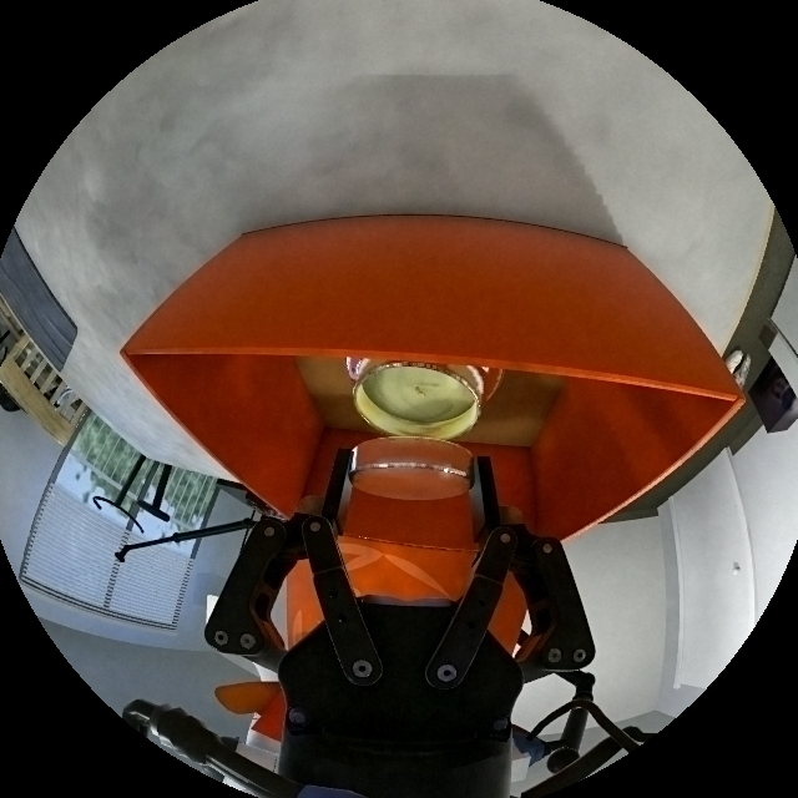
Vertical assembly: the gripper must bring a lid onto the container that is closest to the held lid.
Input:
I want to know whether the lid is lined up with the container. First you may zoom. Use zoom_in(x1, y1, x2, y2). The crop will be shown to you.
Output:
zoom_in(300, 310, 520, 530)
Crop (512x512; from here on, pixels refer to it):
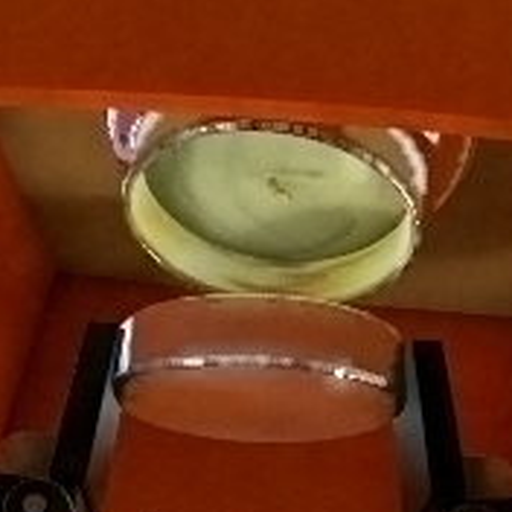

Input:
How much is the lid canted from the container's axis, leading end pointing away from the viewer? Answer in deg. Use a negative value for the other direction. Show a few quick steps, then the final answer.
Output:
Leading end at (259, 352)
10 mm back along its center line: (257, 396)
If it were straight, that would be at (253, 394)
The difference has a component of 1.9 px away from the viewer
At about 1.77 px/mm, that's 1.9 / 1.77 = 1.1 mm
Its tail end leans asin(1.1 / 10) = 6° that way, so its leading end points toward the viewer
=> -6

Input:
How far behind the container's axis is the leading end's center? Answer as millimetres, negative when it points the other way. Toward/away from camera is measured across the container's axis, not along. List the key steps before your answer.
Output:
Leading end at (259, 352), container at (268, 233)
Gap along the axis ≈ 10.8 mm
Pushed straight on, it lands at (266, 310)
Its miss has a component of 75.7 px away from the viewer
Scale that way ≈ 2.56 px/mm
Offset = 75.7 / 2.56 = 29.6 mm
=> 29.6

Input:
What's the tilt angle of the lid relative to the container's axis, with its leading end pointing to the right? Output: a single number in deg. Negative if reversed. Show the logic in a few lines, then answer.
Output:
Leading end at (259, 352)
10 mm back along its center line: (257, 396)
If it were straight, that would be at (253, 394)
The difference has a component of 5.0 px to the right
At about 4.69 px/mm, that's 5.0 / 4.69 = 1.1 mm
Its tail end leans asin(1.1 / 10) = 6° that way, so its leading end points to the left
=> -6
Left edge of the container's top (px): (119, 210)
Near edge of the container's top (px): (283, 124)
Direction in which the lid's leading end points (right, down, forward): [0.06, -0.85, 0.53]
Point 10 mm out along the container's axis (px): (261, 277)
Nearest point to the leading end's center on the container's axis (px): (260, 281)
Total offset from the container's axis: 29.6 mm
